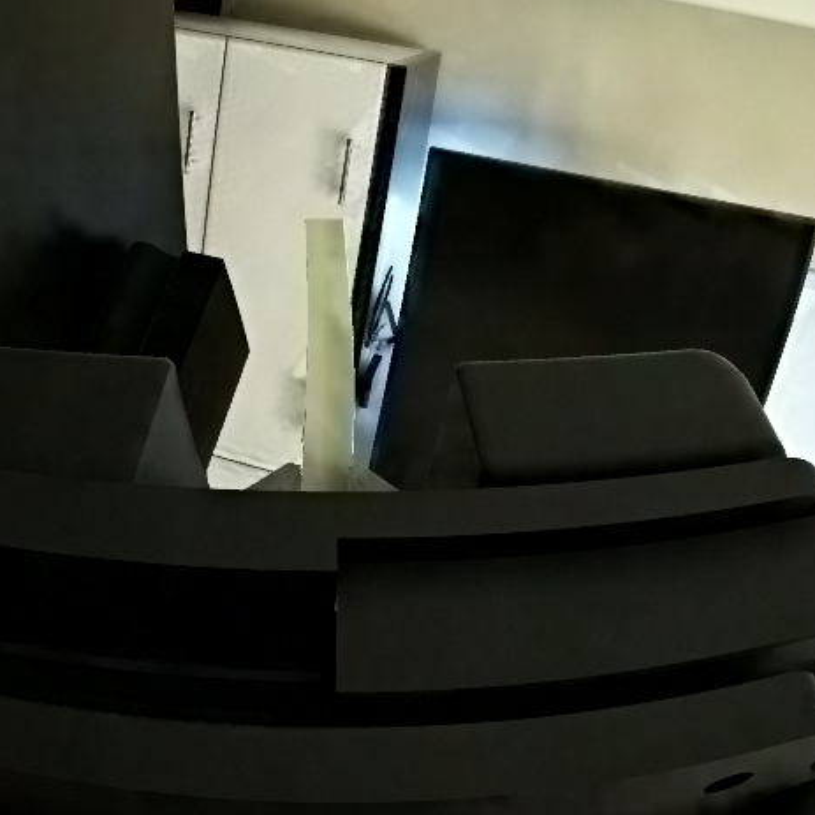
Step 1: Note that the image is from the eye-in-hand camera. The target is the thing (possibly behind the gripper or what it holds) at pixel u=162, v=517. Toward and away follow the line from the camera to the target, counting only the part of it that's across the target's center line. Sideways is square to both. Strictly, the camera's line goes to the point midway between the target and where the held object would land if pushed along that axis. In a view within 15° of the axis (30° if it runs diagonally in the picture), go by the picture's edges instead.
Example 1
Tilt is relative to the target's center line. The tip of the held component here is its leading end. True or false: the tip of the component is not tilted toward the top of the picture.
True
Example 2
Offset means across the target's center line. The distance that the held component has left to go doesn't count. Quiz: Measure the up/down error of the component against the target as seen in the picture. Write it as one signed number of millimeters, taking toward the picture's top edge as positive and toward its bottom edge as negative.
+28 mm
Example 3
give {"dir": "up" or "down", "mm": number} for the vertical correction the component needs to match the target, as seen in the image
{"dir": "down", "mm": 28}
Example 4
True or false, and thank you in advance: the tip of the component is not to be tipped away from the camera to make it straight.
False
